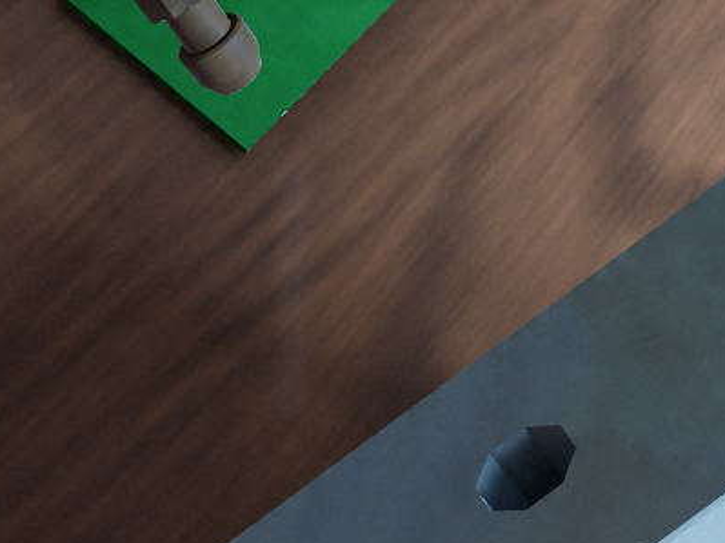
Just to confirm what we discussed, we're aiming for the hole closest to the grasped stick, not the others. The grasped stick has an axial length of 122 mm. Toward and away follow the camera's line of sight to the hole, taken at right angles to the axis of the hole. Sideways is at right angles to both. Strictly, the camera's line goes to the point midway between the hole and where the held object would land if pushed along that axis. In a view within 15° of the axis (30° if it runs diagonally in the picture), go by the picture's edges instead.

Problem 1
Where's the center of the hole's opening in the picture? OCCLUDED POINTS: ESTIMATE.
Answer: (525, 467)
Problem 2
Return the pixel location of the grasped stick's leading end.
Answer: (239, 78)
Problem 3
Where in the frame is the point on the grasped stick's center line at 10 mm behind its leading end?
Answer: (186, 6)
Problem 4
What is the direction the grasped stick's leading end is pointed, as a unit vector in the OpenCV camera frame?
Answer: [0.44, 0.63, 0.63]
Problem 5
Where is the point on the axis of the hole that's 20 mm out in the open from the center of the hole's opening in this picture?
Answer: (447, 369)
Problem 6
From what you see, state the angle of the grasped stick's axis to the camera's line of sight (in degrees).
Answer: 67
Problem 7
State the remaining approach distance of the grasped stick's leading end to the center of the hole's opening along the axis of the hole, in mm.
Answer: 66.1 mm
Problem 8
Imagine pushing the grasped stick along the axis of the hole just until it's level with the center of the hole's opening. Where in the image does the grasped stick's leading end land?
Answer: (529, 450)
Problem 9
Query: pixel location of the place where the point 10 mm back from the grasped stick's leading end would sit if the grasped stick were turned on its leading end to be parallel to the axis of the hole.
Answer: (185, 9)
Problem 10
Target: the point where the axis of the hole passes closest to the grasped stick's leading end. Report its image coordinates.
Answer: (232, 97)
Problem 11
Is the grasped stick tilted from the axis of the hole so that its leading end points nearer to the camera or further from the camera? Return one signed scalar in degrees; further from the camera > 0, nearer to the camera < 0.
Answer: -3
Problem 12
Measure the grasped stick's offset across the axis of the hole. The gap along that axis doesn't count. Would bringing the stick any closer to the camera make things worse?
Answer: No
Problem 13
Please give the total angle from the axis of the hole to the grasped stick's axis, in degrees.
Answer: 3
